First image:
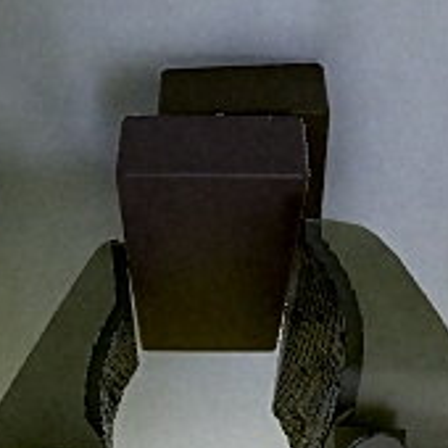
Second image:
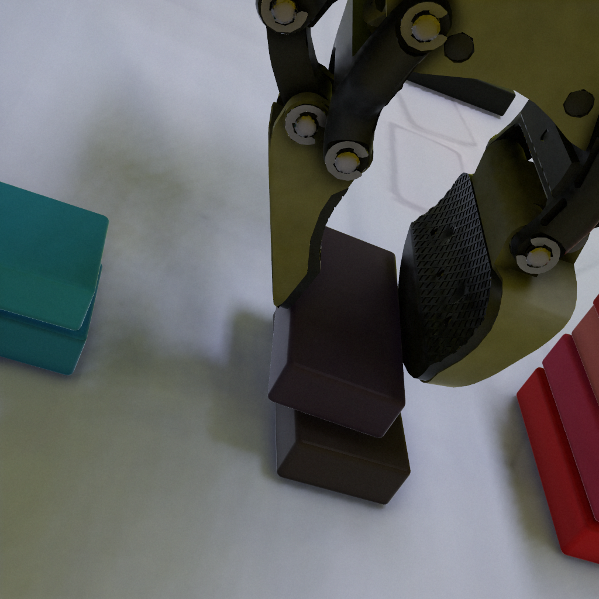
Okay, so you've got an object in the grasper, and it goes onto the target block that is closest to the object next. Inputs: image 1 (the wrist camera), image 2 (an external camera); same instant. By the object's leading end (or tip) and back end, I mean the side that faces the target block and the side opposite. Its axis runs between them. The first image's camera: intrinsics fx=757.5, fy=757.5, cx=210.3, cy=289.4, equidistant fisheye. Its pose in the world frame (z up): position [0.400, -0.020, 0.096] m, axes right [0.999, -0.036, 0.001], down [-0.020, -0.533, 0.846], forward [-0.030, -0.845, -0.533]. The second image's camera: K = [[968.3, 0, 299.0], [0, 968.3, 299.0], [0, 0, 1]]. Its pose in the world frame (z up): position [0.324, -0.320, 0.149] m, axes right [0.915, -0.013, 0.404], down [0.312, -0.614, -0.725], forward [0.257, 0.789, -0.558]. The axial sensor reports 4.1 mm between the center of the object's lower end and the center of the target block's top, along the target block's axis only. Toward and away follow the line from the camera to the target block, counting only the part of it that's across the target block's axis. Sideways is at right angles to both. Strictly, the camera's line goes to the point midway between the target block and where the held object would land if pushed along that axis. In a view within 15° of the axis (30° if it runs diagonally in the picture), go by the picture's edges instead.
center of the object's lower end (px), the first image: (210, 223)
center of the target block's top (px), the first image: (247, 221)
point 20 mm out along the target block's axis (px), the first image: (250, 308)
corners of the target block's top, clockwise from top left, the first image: (153, 115), (333, 108), (315, 298), (185, 302)
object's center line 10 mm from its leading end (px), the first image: (210, 267)
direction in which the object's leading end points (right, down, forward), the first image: [0.00, -0.86, 0.51]
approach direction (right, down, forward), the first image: [0.00, -0.85, 0.53]
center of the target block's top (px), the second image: (346, 369)
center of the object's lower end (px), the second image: (326, 337)
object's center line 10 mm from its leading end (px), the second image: (343, 309)
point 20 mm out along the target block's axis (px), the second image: (382, 313)
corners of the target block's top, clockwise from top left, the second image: (288, 279), (386, 312), (414, 475), (296, 442)
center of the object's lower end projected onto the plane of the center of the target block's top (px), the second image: (320, 348)
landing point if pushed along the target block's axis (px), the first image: (210, 206)
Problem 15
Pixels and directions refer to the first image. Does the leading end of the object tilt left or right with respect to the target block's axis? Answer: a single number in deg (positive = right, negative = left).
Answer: 0
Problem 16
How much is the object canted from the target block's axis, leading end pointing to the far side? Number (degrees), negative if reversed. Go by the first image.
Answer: -1
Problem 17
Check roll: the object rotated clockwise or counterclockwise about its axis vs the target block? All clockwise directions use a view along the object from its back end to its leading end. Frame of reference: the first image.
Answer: clockwise
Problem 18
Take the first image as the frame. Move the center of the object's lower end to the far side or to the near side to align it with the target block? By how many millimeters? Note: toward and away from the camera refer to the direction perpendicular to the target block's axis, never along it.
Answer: 5 mm to the far side
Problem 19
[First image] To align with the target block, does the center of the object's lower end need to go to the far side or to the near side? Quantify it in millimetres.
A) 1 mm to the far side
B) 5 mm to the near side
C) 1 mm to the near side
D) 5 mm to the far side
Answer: D
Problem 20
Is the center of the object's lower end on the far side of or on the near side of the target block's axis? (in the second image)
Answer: far side
